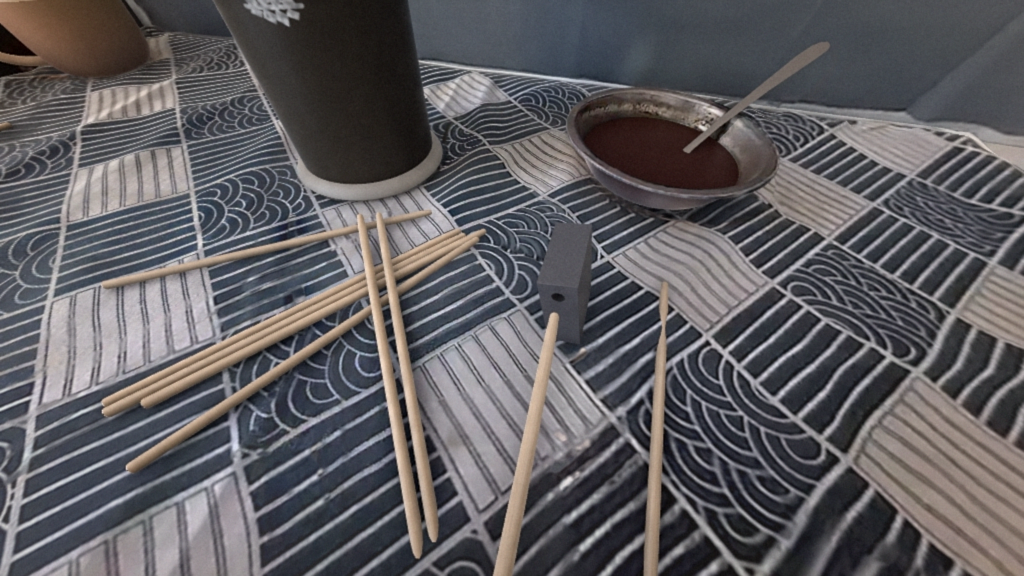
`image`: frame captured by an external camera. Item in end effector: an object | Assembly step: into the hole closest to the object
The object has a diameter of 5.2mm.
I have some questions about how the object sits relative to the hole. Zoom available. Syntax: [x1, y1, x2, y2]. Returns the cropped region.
[500, 270, 600, 370]
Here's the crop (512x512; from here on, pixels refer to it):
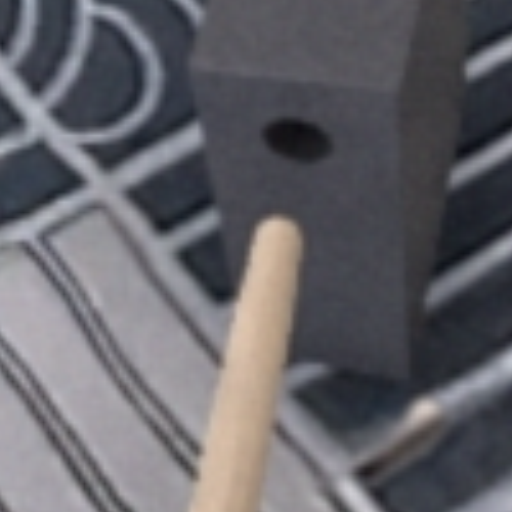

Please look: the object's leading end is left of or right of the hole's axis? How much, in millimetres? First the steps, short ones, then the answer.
Leading end at [281, 227], hole at [297, 140]
Gap along the axis ≈ 9.2 mm
Pushed straight in, it lands at [302, 143]
Its miss has a component of 5.8 px right
Scale that way ≈ 11.14 px/mm
Offset = 5.8 / 11.14 = 0.5 mm
So: 0.5 mm right

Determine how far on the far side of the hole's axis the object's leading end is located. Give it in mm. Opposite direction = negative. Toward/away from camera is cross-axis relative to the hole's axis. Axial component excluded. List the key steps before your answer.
Leading end at [281, 227], hole at [297, 140]
Gap along the axis ≈ 9.2 mm
Pushed straight in, it lands at [302, 143]
Its miss has a component of 1.4 px away from the camera
Scale that way ≈ 6.34 px/mm
Offset = 1.4 / 6.34 = 0.2 mm
So: 0.2
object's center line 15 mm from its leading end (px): [251, 375]
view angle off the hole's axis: 55°
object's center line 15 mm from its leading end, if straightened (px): [242, 376]
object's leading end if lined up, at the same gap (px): [275, 224]
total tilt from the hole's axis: 3°
